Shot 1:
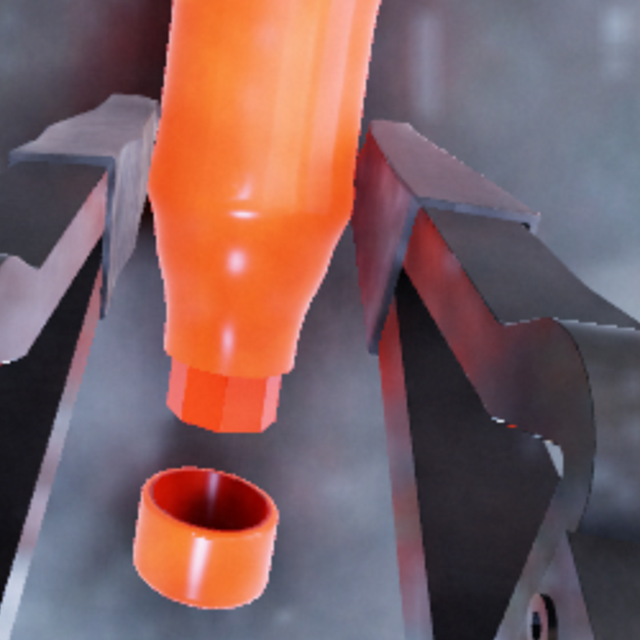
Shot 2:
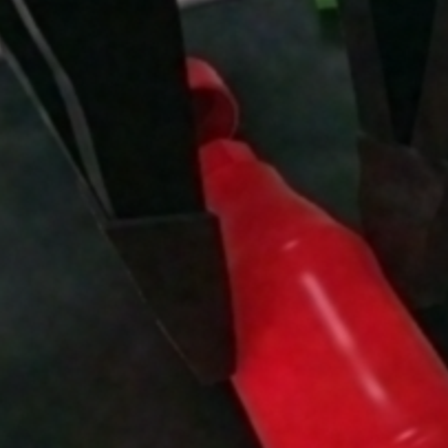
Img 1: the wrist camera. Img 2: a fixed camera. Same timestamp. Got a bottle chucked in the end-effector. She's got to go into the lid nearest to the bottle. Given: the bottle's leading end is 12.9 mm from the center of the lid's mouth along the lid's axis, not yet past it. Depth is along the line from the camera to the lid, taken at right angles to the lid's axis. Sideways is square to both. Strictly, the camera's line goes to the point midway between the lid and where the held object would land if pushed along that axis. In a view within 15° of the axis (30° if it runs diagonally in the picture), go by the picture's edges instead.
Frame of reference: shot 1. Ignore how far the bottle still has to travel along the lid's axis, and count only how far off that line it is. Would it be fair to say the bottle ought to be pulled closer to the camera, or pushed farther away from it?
pulled
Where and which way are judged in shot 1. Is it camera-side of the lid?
No.
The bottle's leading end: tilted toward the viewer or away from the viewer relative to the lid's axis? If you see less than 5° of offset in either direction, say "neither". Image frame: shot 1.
neither
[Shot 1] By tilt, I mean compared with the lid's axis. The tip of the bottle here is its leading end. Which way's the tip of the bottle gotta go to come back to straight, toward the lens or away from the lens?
Away
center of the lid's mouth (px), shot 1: (209, 499)
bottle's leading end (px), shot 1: (220, 412)
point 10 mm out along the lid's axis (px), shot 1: (219, 437)
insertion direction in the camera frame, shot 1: [-0.12, 0.97, 0.20]
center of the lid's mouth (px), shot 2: (192, 126)
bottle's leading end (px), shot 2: (215, 171)
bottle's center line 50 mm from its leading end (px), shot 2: (338, 381)
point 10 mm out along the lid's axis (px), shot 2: (209, 154)
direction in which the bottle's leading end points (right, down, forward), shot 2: [-0.26, -0.54, 0.80]
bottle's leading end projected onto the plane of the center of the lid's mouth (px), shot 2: (194, 135)
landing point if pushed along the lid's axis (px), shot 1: (208, 491)
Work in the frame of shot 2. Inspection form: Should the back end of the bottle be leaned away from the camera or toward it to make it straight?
The back end should be leaned 2.2° toward the camera.
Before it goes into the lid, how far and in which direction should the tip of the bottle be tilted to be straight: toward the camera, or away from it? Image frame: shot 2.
2.2° away from the camera
